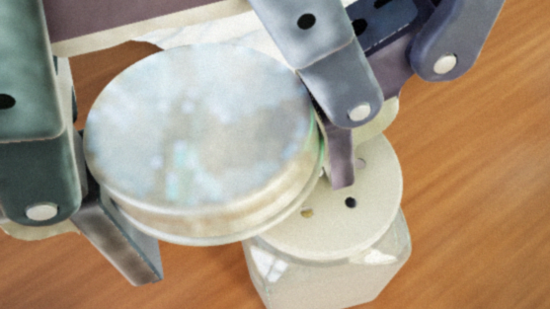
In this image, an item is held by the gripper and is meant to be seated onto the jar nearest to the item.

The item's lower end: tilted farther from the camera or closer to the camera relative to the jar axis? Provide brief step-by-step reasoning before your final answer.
If it were straight, the item would be seen about 27° from end-on
It's seen about 40° from end-on
Its top leans 40 - 27 = 13° farther from the camera, so its lower end points closer to the camera
So: Closer
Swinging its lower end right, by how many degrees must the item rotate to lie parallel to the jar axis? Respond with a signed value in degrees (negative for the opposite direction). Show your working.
Lower end at [215, 149]
10 mm back along its center line: [203, 119]
If it were straight, that would be at [208, 128]
The difference has a component of 5.0 px left
At about 5.24 px/mm, that's 5.0 / 5.24 = 1.0 mm
Its top leans asin(1.0 / 10) = 6° that way, so its lower end points right
So: -6
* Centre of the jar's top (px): [316, 171]
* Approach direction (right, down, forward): [-0.13, 0.47, 0.87]
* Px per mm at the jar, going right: 4.1
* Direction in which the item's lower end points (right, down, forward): [0.00, 0.64, 0.77]
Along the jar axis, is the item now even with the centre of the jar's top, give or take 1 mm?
No
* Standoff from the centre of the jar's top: 13.1 mm
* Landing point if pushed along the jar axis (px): [223, 173]
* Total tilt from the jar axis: 13 deg
